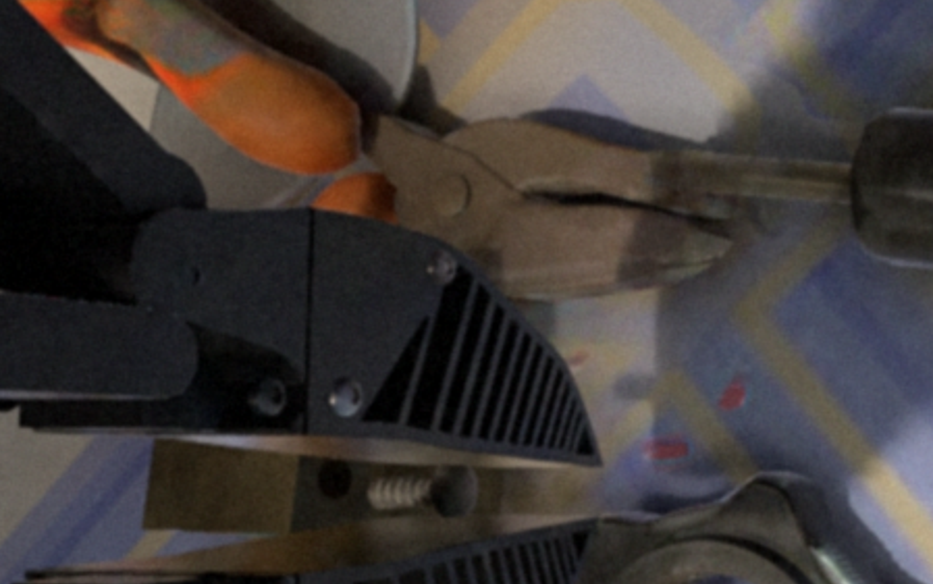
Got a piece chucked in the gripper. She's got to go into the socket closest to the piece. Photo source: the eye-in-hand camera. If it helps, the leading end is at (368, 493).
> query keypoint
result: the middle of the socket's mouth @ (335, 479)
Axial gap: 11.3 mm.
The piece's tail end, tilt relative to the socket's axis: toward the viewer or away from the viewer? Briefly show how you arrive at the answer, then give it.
Leading end at (368, 493)
10 mm back along its center line: (429, 491)
If it were straight, that would be at (424, 495)
The difference has a component of 5.1 px away from the viewer
At about 5.41 px/mm, that's 5.1 / 5.41 = 0.9 mm
Its tail end leans asin(0.9 / 10) = 5° that way, so its leading end points toward the viewer
Answer: away
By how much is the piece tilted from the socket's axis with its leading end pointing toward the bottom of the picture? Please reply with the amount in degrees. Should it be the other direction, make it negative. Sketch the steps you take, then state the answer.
Leading end at (368, 493)
10 mm back along its center line: (429, 491)
If it were straight, that would be at (424, 495)
The difference has a component of 4.2 px toward the top of the picture
At about 7.01 px/mm, that's 4.2 / 7.01 = 0.6 mm
Its tail end leans asin(0.6 / 10) = 3° that way, so its leading end points toward the bottom of the picture
Answer: +3
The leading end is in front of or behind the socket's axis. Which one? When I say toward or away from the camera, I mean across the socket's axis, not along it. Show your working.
Leading end at (368, 493), socket at (335, 479)
Gap along the axis ≈ 11.3 mm
Pushed straight in, it lands at (307, 492)
Its miss has a component of 27.0 px toward the viewer
Scale that way ≈ 5.72 px/mm
Offset = 27.0 / 5.72 = 4.7 mm
Answer: in front
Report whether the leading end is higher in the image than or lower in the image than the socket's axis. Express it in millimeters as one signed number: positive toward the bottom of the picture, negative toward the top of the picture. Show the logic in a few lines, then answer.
Leading end at (368, 493), socket at (335, 479)
Gap along the axis ≈ 11.3 mm
Pushed straight in, it lands at (307, 492)
Its miss has a component of 14.0 px toward the bottom of the picture
Scale that way ≈ 6.7 px/mm
Offset = 14.0 / 6.7 = 2.1 mm
Answer: +2.1
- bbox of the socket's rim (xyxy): [317, 458, 352, 499]
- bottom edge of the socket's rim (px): (333, 499)
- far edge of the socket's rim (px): (352, 479)
